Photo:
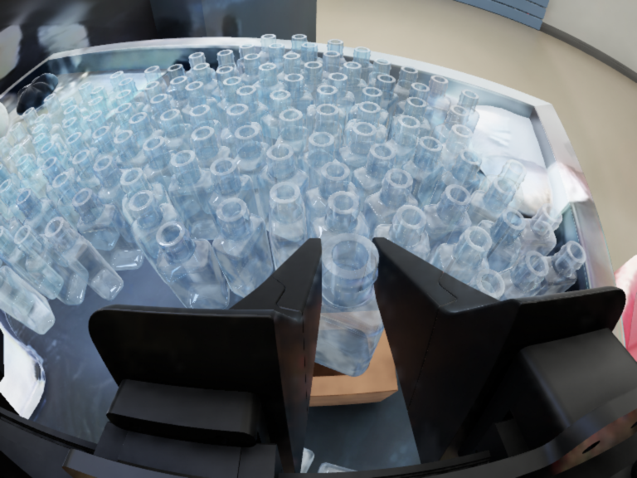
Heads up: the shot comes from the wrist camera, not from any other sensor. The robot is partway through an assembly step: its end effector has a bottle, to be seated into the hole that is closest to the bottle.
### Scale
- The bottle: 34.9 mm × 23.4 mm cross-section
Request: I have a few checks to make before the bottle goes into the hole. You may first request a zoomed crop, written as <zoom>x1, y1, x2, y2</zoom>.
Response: <zoom>250, 240, 460, 450</zoom>
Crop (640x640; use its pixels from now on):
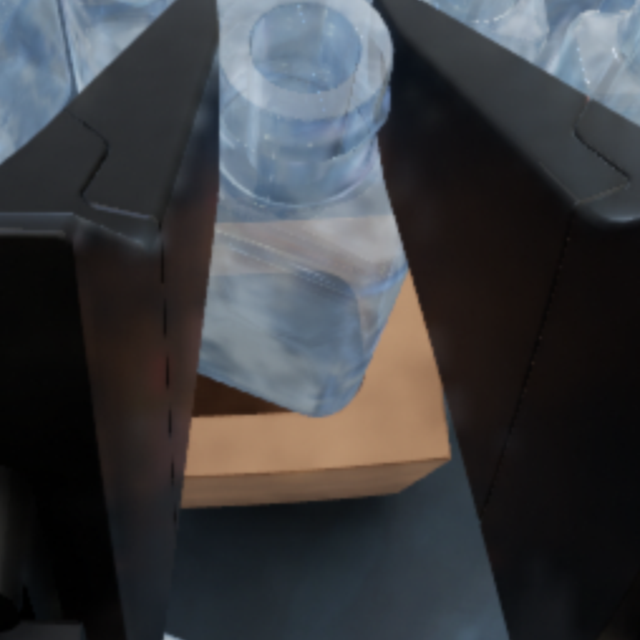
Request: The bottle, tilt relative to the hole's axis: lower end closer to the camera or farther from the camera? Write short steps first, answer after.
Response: If it were straight, the bottle would be seen about 16° from end-on
It's seen about 21° from end-on
Its rear end leans 21 - 16 = 5° farther from the camera, so its lower end points closer to the camera
Final answer: closer
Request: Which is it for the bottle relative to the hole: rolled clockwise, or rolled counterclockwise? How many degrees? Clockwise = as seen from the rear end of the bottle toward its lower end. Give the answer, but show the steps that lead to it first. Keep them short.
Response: Across its lower end, its midline runs from [176, 298] to [361, 371]
Matched to the hole, that would run from [166, 339] to [367, 328]
So it's rolled about 27° clockwise
Final answer: 27° clockwise
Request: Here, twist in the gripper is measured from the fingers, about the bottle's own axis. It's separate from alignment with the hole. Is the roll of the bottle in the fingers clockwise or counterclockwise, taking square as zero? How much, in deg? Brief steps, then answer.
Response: Across its lower end, its midline runs from [176, 298] to [361, 371]
Square in the fingers, that would run from [166, 337] to [367, 330]
So it's rolled about 25° clockwise
Final answer: 25° clockwise
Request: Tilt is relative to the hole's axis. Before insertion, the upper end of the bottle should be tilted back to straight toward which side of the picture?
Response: Right
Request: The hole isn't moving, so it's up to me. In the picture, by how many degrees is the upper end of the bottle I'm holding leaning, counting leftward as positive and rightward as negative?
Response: 2°
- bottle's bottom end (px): [267, 335]
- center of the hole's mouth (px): [256, 342]
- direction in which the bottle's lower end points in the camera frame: [0.00, 0.64, 0.77]
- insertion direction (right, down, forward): [-0.02, 0.58, 0.82]
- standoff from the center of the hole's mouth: 5.2 mm
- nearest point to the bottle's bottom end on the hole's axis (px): [258, 334]
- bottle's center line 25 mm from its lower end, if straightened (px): [280, 288]
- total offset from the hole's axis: 1.6 mm
